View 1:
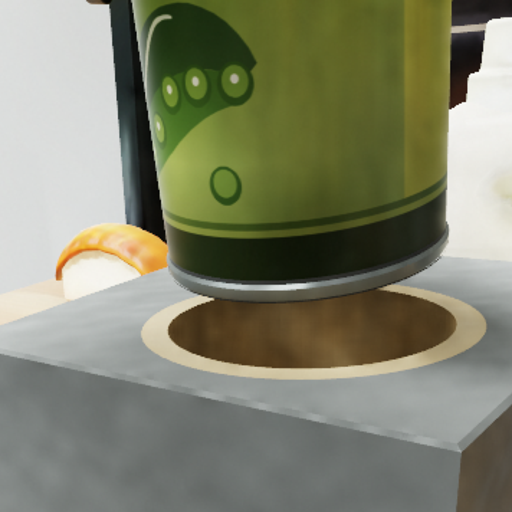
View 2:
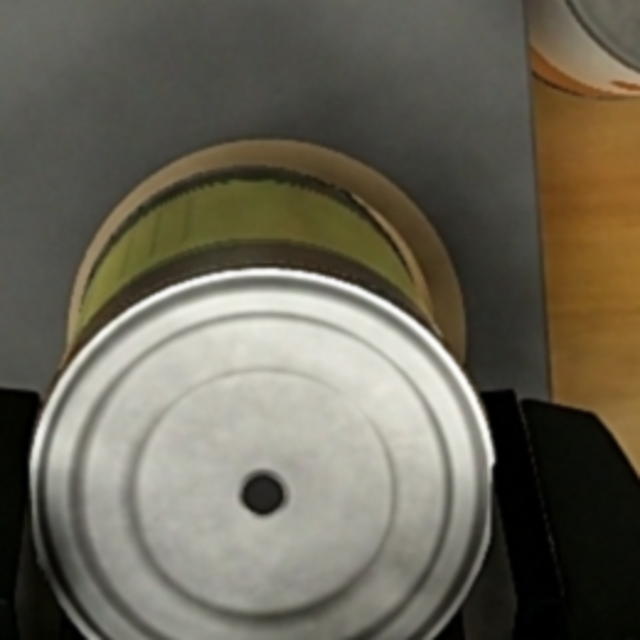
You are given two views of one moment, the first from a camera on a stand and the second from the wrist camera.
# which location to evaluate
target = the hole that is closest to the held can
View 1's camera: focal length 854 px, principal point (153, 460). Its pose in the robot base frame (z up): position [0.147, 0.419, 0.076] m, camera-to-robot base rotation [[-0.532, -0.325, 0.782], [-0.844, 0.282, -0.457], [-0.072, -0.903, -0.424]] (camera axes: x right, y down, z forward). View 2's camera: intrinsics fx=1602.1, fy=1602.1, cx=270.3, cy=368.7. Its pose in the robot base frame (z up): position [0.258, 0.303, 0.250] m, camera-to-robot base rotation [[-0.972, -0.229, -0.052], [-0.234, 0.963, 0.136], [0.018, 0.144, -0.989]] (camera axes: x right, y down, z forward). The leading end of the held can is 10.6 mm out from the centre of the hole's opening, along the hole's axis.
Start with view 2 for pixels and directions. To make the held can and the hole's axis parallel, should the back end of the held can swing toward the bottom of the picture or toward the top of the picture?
Up

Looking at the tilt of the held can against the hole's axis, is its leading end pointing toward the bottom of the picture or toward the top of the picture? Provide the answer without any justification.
Up

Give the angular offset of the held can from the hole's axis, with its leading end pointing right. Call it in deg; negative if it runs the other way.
-1

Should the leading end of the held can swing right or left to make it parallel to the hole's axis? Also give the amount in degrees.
Right, 1°

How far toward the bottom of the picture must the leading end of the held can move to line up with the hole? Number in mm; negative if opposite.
+2

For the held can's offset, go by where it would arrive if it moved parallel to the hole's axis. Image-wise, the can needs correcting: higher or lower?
Lower
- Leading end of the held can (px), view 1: (304, 251)
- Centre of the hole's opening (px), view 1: (307, 321)
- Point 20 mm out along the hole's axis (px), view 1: (308, 192)
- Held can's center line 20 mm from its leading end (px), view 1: (295, 118)
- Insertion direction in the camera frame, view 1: [0.07, 0.90, 0.42]
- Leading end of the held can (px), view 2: (250, 333)
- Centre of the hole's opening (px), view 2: (267, 340)
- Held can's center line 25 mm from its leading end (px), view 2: (254, 388)
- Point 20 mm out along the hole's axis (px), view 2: (269, 361)
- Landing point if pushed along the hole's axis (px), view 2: (249, 324)
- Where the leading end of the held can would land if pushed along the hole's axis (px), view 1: (303, 316)
